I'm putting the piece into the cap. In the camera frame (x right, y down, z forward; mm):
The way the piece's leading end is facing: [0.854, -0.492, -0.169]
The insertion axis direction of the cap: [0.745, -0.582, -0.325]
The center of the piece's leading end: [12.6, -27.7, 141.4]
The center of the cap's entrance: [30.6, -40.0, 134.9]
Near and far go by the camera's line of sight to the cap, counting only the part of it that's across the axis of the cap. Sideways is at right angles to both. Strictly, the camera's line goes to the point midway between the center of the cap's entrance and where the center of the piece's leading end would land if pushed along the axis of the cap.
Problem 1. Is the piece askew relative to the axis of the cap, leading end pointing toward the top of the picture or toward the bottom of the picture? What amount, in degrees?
Down, 9°

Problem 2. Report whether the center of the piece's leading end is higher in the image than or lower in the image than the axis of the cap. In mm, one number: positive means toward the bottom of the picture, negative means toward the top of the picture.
-1.4

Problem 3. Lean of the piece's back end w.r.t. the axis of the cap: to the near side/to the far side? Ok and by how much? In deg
Near side, 8°

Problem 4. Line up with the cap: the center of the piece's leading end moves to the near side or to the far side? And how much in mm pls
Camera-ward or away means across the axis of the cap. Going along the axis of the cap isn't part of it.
Far side, 0.8 mm
